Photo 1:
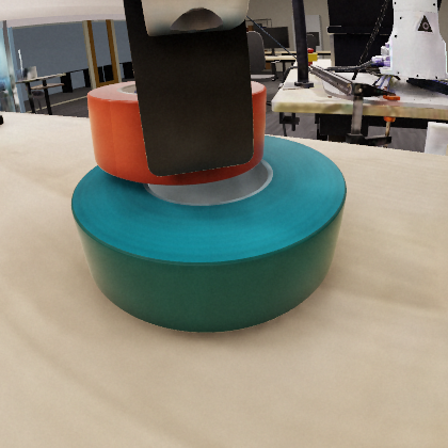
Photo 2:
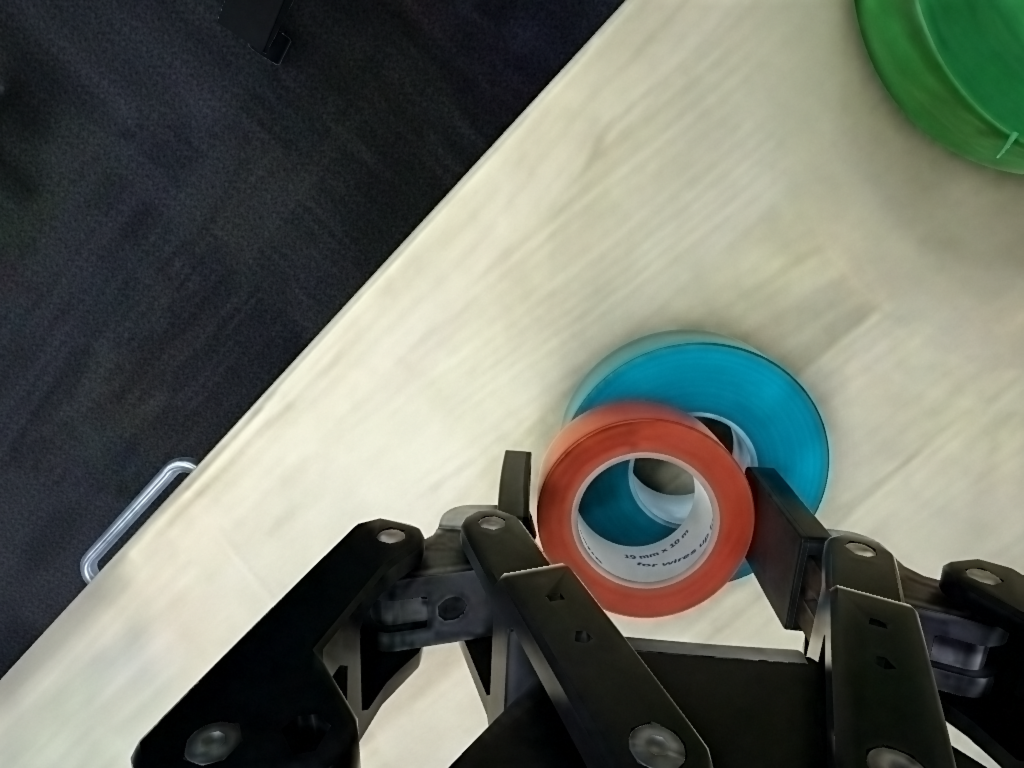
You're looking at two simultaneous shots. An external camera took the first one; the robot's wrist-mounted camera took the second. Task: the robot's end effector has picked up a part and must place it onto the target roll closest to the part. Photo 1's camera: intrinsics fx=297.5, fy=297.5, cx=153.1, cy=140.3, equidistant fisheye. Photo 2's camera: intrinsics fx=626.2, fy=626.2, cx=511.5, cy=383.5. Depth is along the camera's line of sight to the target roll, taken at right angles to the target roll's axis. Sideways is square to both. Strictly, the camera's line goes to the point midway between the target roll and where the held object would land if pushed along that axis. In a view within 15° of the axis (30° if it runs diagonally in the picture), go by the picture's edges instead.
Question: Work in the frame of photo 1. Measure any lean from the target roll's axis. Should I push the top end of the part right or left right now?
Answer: Left
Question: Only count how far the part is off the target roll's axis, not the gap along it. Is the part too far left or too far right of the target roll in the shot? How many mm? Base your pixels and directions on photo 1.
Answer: Left, 7.4 mm
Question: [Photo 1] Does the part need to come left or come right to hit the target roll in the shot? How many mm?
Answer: Right, 7.4 mm
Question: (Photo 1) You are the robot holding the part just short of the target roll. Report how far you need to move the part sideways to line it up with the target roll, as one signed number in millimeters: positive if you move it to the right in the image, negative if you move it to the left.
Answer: +7.4 mm
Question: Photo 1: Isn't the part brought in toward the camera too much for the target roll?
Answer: No
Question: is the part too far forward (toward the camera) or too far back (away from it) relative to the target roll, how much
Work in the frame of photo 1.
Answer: too far back, 14.9 mm
